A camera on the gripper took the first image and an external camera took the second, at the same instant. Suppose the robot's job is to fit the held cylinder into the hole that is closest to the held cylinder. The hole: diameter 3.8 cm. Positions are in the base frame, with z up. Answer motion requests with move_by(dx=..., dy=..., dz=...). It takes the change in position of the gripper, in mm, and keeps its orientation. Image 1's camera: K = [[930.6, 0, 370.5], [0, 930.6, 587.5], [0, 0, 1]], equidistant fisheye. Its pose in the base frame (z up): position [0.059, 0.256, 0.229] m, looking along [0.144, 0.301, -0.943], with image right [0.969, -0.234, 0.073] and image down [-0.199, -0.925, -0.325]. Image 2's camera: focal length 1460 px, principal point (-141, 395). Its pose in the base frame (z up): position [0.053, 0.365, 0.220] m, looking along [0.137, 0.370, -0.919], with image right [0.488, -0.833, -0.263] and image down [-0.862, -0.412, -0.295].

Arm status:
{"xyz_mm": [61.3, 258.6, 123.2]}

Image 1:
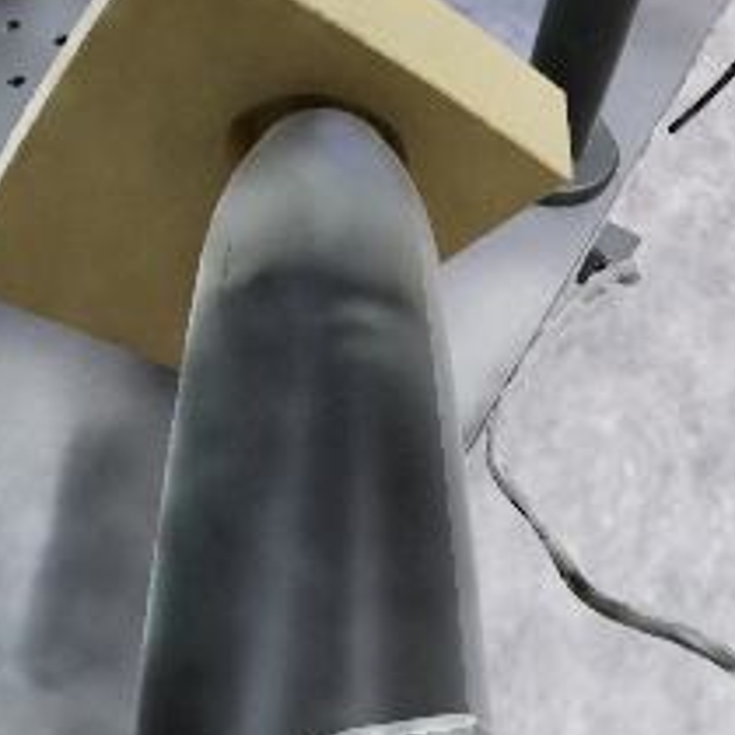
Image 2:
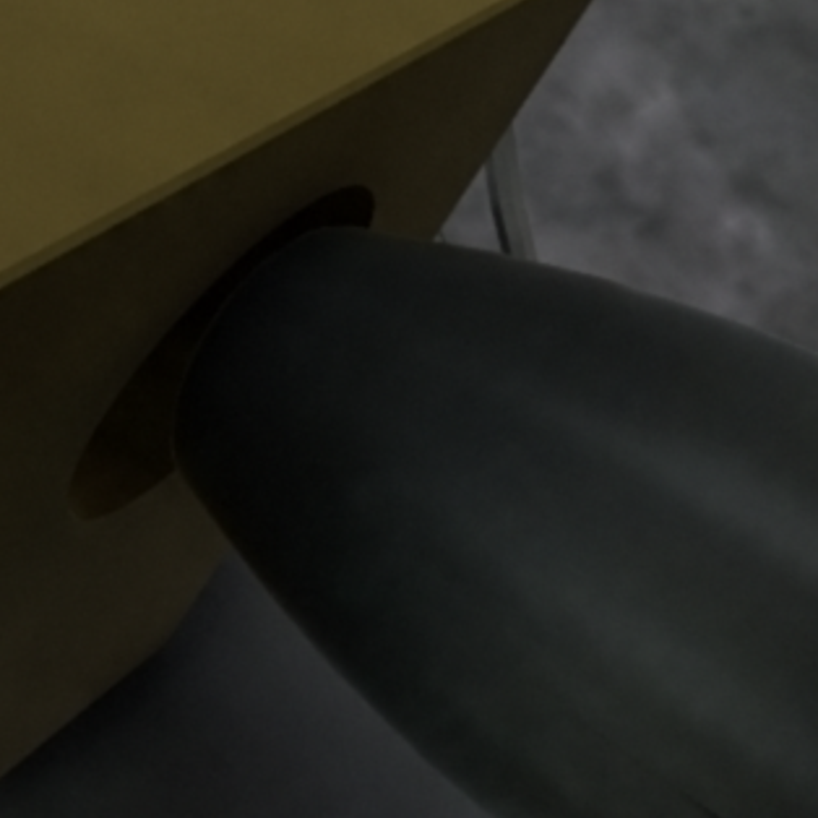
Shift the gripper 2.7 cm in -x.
move_by(dx=-27.0, dy=0.0, dz=0.0)
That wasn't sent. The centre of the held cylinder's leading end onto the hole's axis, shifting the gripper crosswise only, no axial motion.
move_by(dx=-1.8, dy=0.6, dz=-4.2)
